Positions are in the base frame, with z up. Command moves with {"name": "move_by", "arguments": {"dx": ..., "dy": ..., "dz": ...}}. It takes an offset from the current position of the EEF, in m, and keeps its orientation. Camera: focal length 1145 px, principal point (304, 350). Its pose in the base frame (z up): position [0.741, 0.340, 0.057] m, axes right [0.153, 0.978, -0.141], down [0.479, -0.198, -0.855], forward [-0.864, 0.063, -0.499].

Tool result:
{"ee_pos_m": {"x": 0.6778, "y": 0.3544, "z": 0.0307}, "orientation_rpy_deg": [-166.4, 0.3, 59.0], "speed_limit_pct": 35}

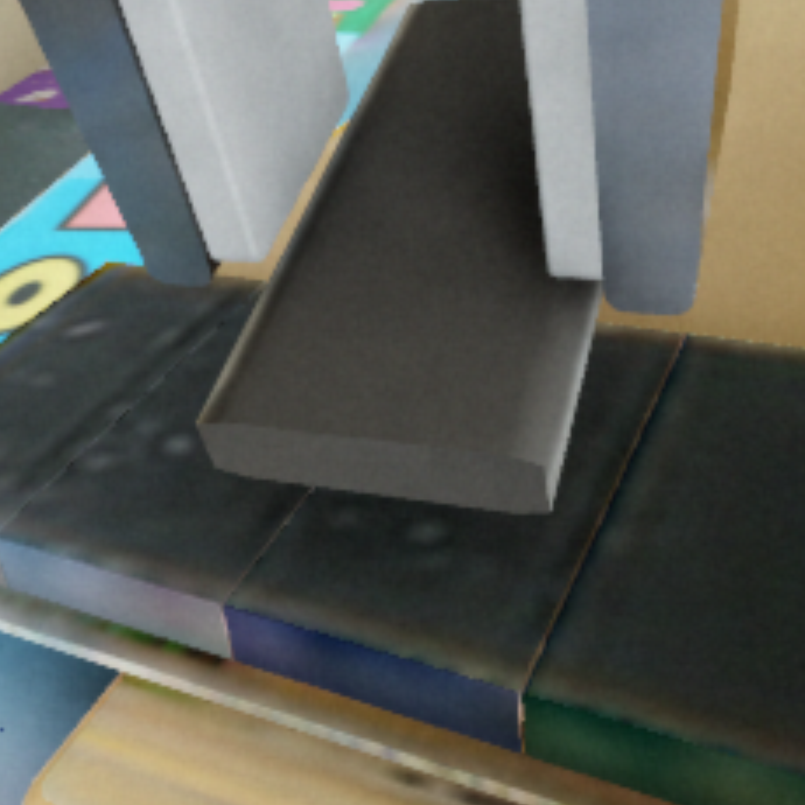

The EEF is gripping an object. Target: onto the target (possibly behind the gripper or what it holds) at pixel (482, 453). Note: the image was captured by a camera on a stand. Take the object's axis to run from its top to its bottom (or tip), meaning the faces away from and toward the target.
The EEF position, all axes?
{"x": 0.6778, "y": 0.3544, "z": 0.0307}

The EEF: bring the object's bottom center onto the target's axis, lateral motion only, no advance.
{"name": "move_by", "arguments": {"dx": -0.0002, "dy": -0.0003, "dz": 0.0000}}
